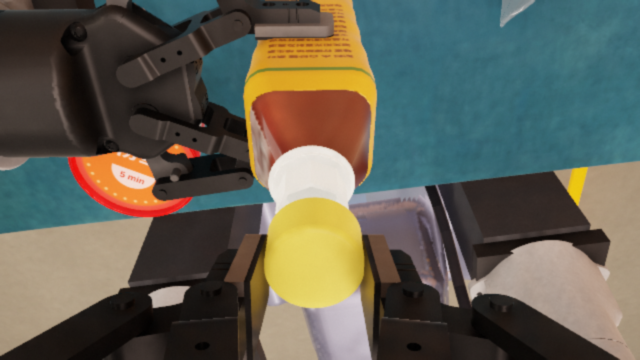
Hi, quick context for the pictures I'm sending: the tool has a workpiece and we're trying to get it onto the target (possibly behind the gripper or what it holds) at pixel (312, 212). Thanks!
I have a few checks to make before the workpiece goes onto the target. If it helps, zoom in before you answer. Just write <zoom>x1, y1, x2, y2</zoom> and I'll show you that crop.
<zoom>230, 170, 400, 340</zoom>
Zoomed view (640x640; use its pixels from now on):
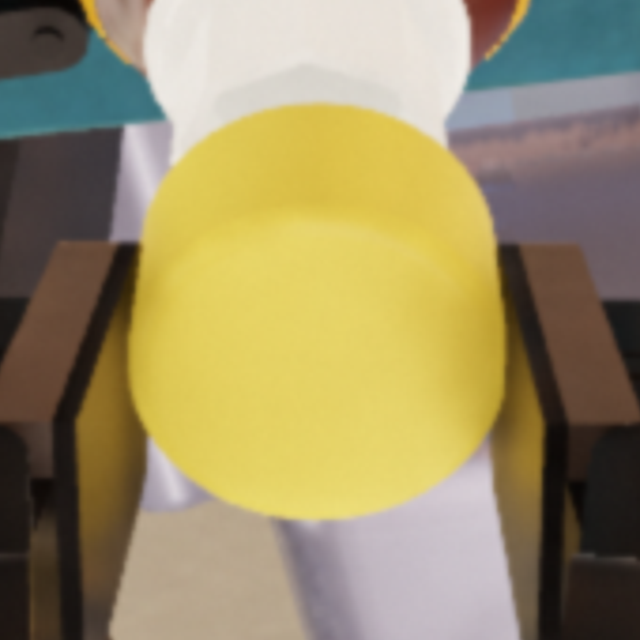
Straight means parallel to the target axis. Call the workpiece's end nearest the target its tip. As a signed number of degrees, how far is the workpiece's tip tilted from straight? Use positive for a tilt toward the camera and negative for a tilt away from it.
-9.2°
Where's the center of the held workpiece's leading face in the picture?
(317, 257)
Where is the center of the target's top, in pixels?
(309, 160)
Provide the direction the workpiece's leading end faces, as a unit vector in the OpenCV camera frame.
[-0.01, -0.44, 0.90]
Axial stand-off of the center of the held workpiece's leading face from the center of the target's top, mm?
13 mm
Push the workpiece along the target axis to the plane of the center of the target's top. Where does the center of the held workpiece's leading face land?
(316, 160)
